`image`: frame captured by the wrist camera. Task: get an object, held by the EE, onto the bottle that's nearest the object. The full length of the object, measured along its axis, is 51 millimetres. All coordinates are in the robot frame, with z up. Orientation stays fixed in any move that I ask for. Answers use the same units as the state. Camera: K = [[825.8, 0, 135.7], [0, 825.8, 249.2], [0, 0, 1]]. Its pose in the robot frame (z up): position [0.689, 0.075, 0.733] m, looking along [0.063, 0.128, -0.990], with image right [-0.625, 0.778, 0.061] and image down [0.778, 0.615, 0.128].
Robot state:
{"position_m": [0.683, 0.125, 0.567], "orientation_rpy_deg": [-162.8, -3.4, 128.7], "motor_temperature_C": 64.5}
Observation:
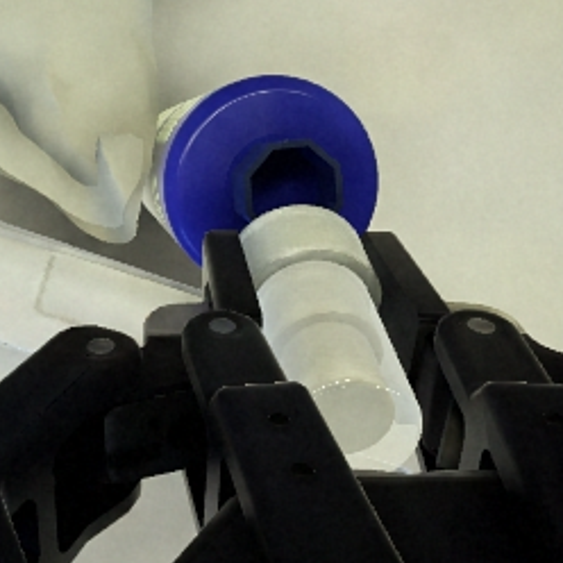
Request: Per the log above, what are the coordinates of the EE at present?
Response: [0.683, 0.125, 0.567]

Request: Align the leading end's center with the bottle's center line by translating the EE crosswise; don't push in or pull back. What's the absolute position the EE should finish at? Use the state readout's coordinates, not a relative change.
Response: [0.671, 0.116, 0.567]
